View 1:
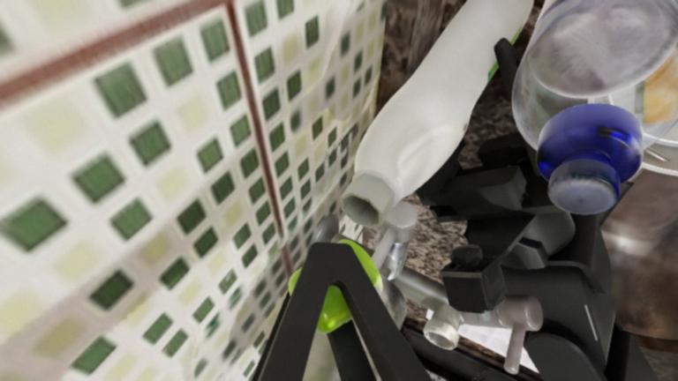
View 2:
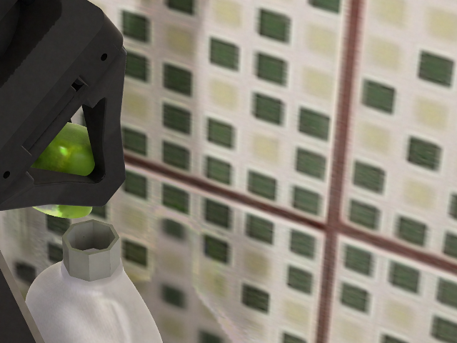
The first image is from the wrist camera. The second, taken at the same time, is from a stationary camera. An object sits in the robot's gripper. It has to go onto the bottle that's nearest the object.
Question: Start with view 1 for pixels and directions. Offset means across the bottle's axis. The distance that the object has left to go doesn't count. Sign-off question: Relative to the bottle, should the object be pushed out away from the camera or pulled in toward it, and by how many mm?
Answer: In toward the camera, 5.3 mm
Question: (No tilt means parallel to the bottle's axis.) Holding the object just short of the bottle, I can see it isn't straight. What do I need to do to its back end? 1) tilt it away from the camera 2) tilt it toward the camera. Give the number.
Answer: 1
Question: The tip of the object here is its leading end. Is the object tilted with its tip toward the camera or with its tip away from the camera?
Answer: It's tilted 2° with its tip away from the camera.
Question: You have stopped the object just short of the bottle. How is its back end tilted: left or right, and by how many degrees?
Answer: Left, 22°
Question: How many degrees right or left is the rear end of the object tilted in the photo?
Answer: 22° left.
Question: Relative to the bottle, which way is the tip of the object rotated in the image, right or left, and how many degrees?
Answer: Right, 22 degrees
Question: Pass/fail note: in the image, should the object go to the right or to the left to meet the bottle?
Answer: To the left
